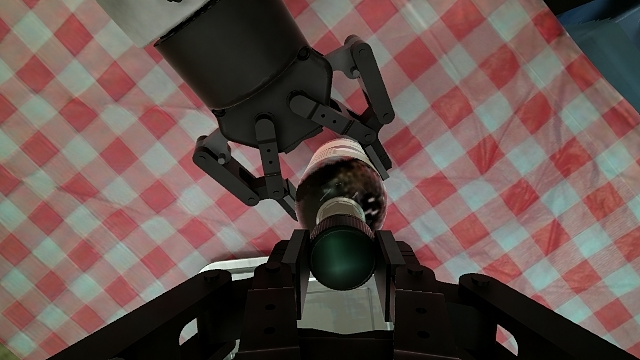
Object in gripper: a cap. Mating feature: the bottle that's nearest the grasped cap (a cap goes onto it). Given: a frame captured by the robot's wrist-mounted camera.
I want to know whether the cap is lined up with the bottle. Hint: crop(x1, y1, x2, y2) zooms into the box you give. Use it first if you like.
crop(270, 180, 400, 310)
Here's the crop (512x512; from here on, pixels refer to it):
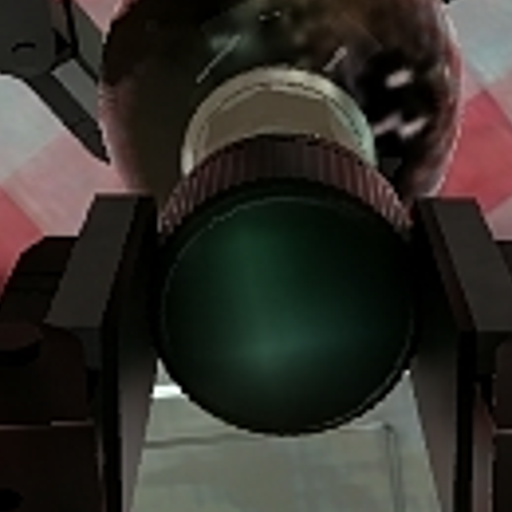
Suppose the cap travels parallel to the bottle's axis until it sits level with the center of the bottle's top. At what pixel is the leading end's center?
(282, 168)
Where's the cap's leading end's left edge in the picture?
(157, 252)
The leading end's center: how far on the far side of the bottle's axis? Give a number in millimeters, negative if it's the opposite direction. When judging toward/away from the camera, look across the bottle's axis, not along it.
-4.3
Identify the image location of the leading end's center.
(283, 252)
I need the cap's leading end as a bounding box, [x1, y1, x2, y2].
[158, 131, 411, 370]
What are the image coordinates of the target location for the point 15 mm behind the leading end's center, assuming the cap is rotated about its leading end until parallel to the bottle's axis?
(284, 308)
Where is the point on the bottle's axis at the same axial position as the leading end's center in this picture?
(279, 287)
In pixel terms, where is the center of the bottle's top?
(278, 198)
